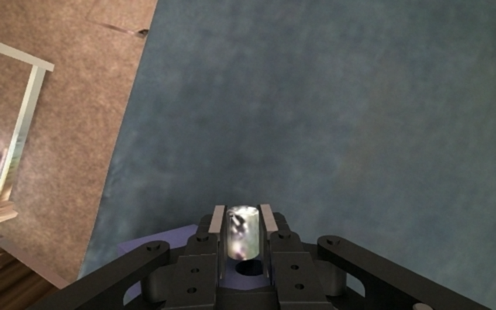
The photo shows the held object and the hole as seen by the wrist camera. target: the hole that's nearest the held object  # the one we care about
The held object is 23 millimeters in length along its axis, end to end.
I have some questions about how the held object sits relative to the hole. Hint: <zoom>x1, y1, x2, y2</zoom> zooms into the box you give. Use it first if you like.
<zoom>160, 160, 280, 280</zoom>
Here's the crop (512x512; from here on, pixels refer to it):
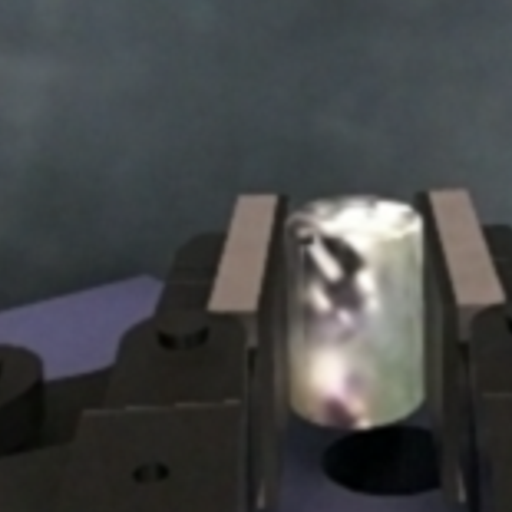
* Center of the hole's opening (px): (394,459)
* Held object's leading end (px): (357,395)
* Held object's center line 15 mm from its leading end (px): (355,279)
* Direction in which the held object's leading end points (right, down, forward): [0.01, 0.99, 0.13]
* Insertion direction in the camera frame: [0.01, 1.00, 0.08]
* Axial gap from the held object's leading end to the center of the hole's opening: 8 mm
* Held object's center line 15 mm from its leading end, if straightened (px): (355,277)
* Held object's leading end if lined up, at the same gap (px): (394,394)
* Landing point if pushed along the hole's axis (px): (358,459)
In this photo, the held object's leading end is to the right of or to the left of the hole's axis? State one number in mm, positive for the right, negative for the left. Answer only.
-5
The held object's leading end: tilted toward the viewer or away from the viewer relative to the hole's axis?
Away
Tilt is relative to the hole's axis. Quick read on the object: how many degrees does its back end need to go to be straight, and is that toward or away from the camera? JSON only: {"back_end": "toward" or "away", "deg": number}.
{"back_end": "away", "deg": 3}
